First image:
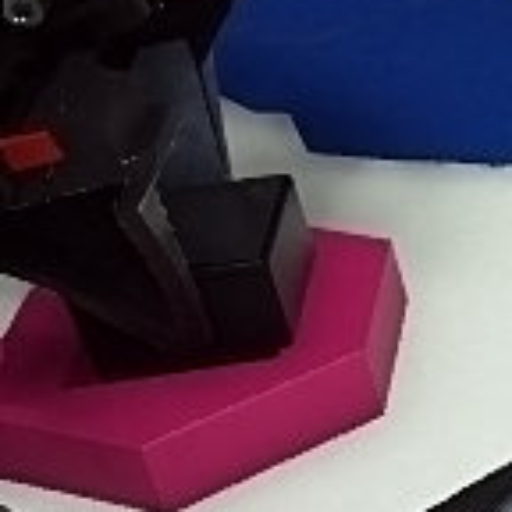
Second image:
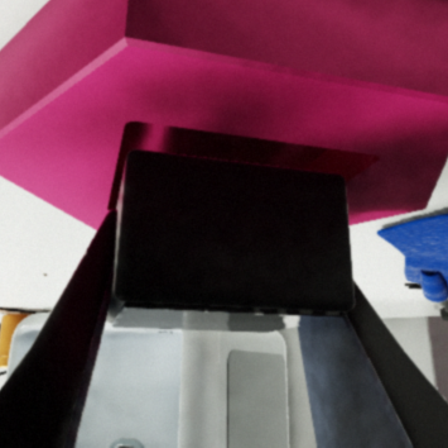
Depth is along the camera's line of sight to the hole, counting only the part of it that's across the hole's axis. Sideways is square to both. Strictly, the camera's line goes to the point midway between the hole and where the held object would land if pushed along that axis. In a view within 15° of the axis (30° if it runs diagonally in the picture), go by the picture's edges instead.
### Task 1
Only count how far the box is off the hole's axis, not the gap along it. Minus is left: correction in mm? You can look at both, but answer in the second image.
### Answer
2.3 mm

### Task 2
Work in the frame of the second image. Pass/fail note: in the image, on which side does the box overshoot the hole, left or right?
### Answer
Left

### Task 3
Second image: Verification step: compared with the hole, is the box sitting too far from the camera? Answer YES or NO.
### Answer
YES
